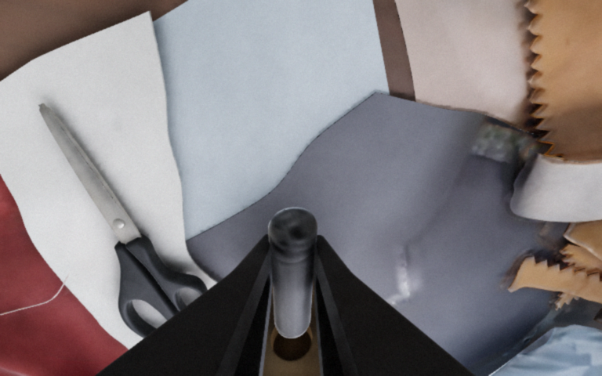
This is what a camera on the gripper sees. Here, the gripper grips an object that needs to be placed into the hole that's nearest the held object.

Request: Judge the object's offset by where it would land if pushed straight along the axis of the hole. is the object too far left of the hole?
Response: no

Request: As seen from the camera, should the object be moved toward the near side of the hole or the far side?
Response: near

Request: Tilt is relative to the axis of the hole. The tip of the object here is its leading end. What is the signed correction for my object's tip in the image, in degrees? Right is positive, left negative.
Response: 3°

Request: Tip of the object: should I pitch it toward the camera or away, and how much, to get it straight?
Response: Away, 16°
